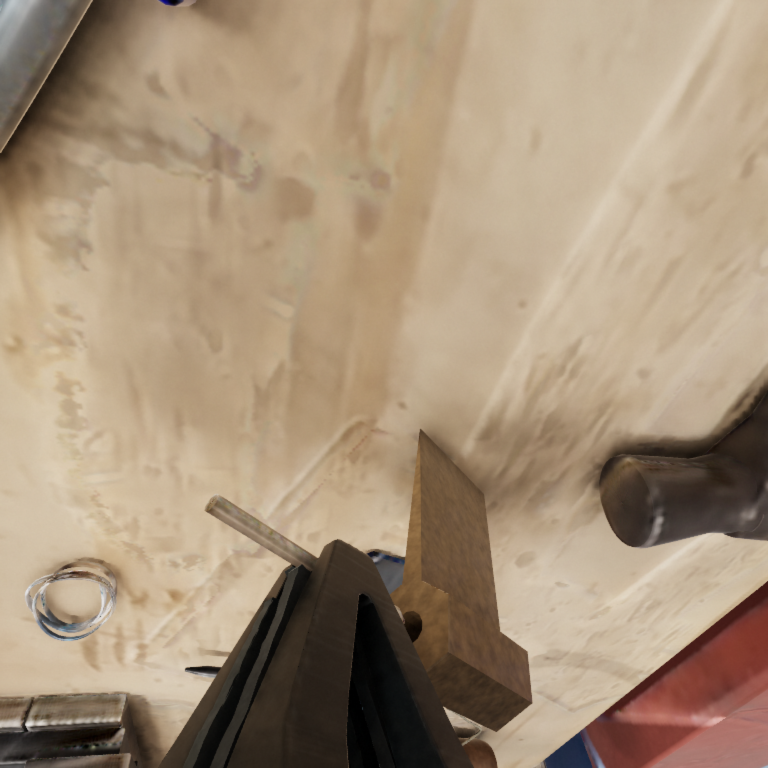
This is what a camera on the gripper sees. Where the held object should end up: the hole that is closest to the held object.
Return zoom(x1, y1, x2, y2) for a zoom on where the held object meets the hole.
zoom(370, 580, 520, 730)
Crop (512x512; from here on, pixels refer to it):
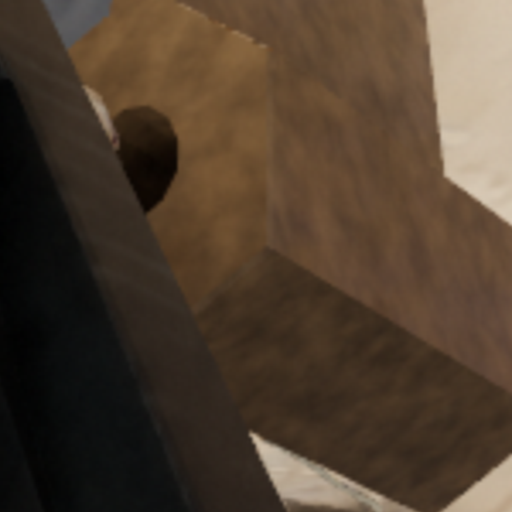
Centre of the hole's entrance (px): [132, 162]
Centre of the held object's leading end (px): [111, 145]
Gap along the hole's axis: 14.1 mm
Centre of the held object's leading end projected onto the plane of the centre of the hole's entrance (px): [233, 219]
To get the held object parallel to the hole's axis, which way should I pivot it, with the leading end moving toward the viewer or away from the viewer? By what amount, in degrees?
Away, 6.0°
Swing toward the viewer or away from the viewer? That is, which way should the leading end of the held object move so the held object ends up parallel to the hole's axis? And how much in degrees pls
Away, 6.0°
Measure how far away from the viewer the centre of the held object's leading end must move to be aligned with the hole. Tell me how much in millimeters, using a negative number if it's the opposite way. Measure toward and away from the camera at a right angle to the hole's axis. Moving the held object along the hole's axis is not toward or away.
+9.2
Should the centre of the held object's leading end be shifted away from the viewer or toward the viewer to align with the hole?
Away
